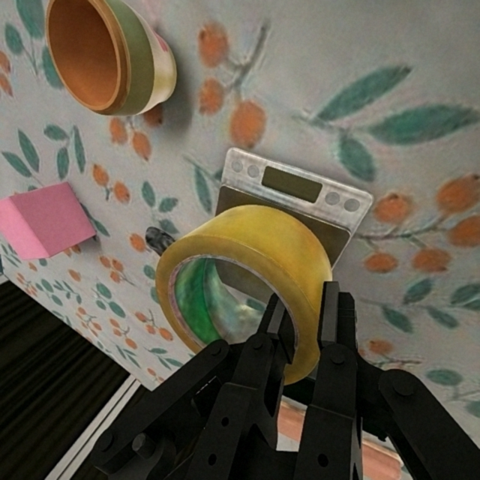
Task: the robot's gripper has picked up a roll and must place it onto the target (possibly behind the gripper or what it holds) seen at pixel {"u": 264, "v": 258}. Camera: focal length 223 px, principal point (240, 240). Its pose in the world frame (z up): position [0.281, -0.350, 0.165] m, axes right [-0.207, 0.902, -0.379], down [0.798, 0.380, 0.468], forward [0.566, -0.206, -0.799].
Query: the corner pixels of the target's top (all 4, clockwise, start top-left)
(219, 182), (355, 232), (301, 320), (204, 275)
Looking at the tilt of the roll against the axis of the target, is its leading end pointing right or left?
Right
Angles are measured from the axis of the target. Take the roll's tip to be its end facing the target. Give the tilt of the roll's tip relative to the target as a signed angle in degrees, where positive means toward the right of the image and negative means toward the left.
+4°
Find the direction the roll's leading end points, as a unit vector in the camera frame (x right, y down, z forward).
[0.42, -0.40, 0.81]
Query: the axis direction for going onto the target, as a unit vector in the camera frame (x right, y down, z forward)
[0.38, -0.47, 0.80]
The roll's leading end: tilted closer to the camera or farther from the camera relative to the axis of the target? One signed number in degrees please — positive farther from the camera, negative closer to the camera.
2
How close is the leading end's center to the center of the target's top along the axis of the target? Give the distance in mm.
20.8 mm
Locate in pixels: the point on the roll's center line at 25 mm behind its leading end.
(245, 290)
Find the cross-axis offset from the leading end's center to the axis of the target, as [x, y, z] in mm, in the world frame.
[2.8, -1.5, 0.0]
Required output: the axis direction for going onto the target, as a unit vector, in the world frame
[0.00, 0.00, -1.00]
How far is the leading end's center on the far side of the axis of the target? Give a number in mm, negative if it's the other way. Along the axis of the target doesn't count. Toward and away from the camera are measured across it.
-3.0
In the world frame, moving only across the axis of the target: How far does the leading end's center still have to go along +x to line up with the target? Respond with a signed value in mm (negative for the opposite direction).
2.8
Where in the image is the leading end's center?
(258, 270)
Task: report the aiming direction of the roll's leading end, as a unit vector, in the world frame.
[0.05, 0.06, -1.00]
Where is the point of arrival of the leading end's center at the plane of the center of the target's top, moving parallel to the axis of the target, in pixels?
(266, 256)
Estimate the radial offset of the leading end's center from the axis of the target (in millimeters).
3.2
